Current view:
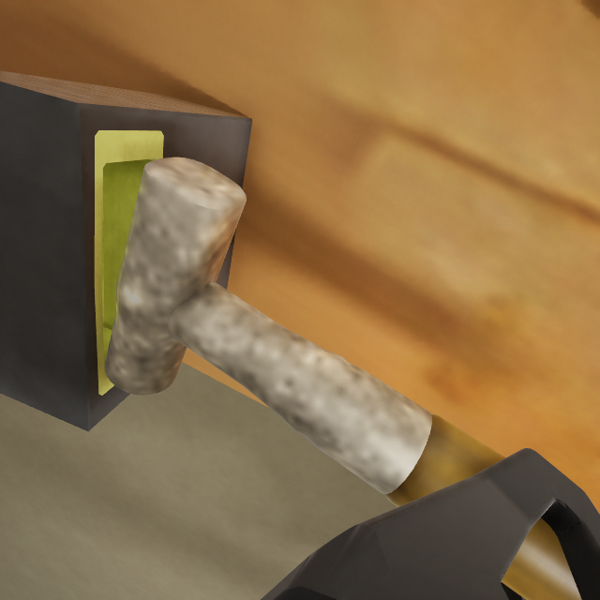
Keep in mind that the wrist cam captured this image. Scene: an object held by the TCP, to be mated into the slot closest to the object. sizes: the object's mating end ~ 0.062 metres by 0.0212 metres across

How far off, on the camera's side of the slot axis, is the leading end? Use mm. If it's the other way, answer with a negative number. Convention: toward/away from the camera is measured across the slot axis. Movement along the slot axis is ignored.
13.8

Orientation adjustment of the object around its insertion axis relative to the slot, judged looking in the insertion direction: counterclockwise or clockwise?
clockwise

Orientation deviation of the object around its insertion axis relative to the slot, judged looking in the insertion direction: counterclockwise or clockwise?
counterclockwise

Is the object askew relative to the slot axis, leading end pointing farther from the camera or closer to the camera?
Closer

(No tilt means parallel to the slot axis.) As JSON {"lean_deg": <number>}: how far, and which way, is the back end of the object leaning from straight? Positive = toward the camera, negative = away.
{"lean_deg": -4}
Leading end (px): (132, 268)
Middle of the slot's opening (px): (130, 271)
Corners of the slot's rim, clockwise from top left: (100, 163), (159, 158), (149, 341), (103, 376)
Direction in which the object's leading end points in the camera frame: [-0.84, -0.54, 0.11]
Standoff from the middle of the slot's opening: 9.4 mm
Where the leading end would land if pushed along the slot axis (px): (101, 257)
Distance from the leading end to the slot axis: 13.8 mm
